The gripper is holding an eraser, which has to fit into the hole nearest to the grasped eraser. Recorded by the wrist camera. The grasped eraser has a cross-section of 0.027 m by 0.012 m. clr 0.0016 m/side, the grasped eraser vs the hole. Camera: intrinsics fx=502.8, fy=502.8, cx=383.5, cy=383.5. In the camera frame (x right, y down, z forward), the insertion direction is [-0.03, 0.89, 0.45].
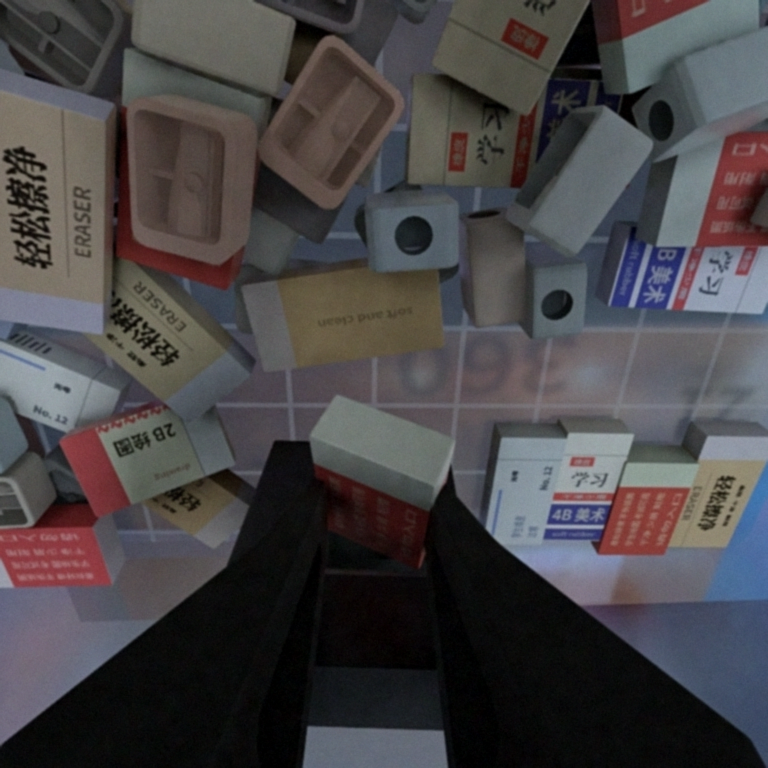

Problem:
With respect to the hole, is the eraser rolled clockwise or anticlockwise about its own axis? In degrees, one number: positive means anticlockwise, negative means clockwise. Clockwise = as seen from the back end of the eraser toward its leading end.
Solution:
-23

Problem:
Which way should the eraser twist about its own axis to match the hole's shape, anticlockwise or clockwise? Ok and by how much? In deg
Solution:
23 degrees anticlockwise

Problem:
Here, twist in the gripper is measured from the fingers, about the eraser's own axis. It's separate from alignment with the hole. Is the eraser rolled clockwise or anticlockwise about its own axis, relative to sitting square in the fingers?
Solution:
clockwise

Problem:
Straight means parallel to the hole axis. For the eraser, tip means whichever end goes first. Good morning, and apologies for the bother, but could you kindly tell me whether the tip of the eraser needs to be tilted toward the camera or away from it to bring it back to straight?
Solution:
Toward

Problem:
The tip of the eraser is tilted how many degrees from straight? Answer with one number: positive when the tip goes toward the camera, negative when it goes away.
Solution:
-23°
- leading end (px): [379, 529]
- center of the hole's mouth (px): [379, 548]
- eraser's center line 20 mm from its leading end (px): [380, 493]
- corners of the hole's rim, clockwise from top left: [327, 526], [433, 530], [437, 572], [320, 568]
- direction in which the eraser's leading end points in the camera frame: [-0.02, 0.64, 0.77]
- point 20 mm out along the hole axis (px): [381, 489]
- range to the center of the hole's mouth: 14.3 cm
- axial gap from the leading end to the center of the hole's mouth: 7 mm
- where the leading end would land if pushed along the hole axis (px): [378, 548]
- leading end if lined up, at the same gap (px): [380, 528]
